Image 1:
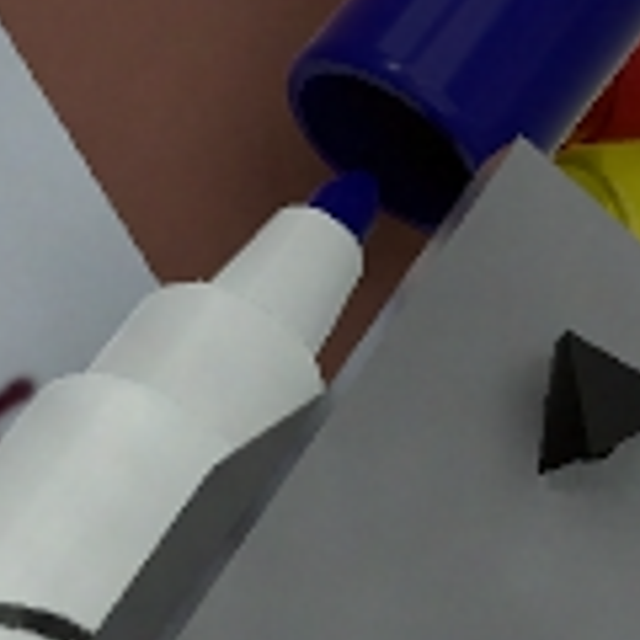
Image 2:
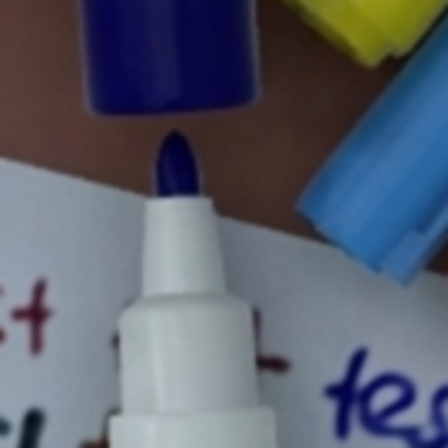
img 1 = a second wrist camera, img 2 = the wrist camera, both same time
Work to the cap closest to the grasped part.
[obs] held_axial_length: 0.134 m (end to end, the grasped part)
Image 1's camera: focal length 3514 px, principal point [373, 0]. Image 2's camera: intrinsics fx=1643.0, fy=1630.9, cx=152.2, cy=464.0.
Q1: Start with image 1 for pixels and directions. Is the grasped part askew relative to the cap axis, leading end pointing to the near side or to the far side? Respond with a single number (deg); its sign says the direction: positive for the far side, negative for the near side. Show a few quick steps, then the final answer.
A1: If it were straight, the grasped part would be seen about 65° from end-on
It's seen about 51° from end-on
Its tail end leans 65 - 51 = 14° to the near side, so its leading end points to the far side
Answer: 14
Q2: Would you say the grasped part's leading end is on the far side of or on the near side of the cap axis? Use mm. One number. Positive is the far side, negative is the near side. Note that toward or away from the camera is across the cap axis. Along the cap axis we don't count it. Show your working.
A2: Image 1: leading end at [369, 175], cap at [389, 151]
Image 2: leading end at [174, 129], cap at [172, 107]
Let g be the gap along the axis, d the offset away from image 1's camera, and s the offset to the right in image 1
s ≈ 0.0 mm
In image 1 it looks 1.9 mm out along the axis: 0.9 g + 0.43 d = 1.9
In image 2 it looks 2.0 mm out along the axis: 1.0 g - 0.06 d + 0.01 s = 2.0
Solving: g = 2.0 mm, d = 0.2 mm
Answer: 0.2
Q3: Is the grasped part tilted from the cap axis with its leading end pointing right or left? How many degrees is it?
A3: 2° left
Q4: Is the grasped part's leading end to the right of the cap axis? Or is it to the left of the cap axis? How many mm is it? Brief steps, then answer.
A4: Leading end at [369, 175], cap at [389, 151]
Gap along the axis ≈ 2.0 mm
Pushed straight in, it lands at [388, 152]
Its miss has a component of 0.1 px left
Scale that way ≈ 16.13 px/mm
Offset = 0.1 / 16.13 = 0.0 mm
Answer: 0.0 mm
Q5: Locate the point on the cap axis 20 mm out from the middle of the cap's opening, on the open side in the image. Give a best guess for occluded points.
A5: [198, 387]
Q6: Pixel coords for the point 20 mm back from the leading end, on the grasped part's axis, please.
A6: [210, 392]
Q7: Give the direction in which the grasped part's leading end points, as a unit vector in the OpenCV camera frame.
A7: [0.46, -0.60, 0.66]
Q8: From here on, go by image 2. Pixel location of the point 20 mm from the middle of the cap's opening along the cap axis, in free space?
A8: [186, 315]
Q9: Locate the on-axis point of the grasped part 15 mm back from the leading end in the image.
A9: [183, 287]
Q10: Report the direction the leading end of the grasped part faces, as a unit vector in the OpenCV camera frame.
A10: [-0.06, -1.00, -0.03]
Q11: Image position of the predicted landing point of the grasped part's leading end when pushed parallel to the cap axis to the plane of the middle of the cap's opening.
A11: [173, 107]
